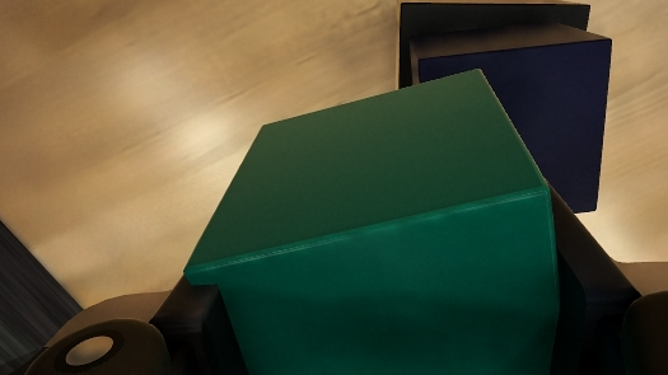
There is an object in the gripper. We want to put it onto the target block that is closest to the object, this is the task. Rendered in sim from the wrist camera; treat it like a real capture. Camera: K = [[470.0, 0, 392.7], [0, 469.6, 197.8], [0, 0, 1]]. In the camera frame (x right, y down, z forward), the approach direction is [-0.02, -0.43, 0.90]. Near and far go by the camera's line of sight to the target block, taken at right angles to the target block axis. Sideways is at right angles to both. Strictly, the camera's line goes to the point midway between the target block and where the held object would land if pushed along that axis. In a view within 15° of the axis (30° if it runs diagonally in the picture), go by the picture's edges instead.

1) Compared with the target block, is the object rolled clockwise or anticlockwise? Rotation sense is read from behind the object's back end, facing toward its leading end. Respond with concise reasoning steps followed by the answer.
Across its leading end, its midline runs from (300, 215) to (501, 168)
Matched to the target block, that would run from (296, 202) to (502, 183)
So it's rolled about 9° anticlockwise
So: anticlockwise
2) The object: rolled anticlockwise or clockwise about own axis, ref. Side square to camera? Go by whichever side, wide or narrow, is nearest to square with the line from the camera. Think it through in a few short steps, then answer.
Across its leading end, its midline runs from (300, 215) to (501, 168)
Square to the camera, that would run from (295, 197) to (502, 187)
So it's rolled about 12° anticlockwise
So: anticlockwise
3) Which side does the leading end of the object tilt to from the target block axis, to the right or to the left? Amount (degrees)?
3 degrees right
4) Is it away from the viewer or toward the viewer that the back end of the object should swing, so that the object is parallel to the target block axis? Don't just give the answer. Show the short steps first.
If it were straight, the object would be seen about 25° from end-on
It's seen about 31° from end-on
Its back end leans 31 - 25 = 6° away from the viewer, so its leading end points toward the viewer
So: toward
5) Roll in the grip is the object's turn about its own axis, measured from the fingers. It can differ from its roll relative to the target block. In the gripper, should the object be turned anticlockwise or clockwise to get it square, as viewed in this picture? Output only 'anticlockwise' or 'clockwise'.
clockwise
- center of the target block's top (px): (514, 141)
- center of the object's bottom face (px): (398, 192)
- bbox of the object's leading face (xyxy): [260, 65, 514, 288]
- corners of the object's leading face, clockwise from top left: (260, 124), (484, 65), (514, 249), (333, 288)
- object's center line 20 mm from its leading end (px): (401, 249)
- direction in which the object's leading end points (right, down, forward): [-0.02, -0.53, 0.85]
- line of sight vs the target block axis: 24 degrees
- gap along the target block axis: 29.3 mm
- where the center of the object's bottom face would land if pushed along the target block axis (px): (395, 148)
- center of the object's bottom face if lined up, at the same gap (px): (547, 183)
